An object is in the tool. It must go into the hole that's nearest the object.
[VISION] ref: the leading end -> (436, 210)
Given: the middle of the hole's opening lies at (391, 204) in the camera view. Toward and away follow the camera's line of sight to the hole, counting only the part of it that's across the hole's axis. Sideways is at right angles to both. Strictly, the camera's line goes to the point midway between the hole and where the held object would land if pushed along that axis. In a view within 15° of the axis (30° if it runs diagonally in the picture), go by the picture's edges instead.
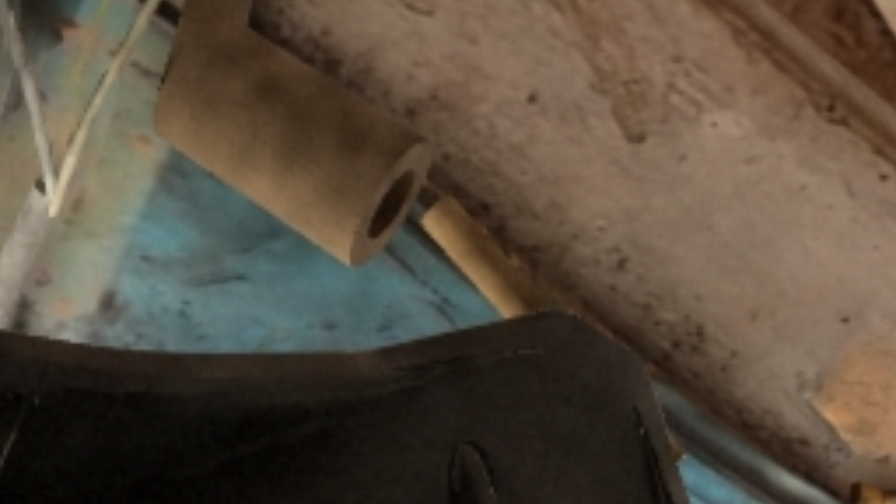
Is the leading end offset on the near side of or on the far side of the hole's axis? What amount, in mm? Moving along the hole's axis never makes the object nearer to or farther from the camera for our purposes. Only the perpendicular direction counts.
near side, 8.1 mm
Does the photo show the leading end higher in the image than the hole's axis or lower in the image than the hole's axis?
higher
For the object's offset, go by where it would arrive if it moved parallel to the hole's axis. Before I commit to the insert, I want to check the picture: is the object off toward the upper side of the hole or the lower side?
It's off toward the upper side in the picture.
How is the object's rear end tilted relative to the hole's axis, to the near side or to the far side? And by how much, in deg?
near side, 1.5 deg
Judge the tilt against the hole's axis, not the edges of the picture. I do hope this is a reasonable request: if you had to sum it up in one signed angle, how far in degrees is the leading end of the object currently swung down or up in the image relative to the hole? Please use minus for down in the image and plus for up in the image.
+14.5°
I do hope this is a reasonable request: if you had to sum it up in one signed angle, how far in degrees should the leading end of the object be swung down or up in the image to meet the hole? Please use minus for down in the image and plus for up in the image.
-14.5°
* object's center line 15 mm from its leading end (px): (528, 312)
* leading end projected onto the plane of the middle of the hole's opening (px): (385, 177)
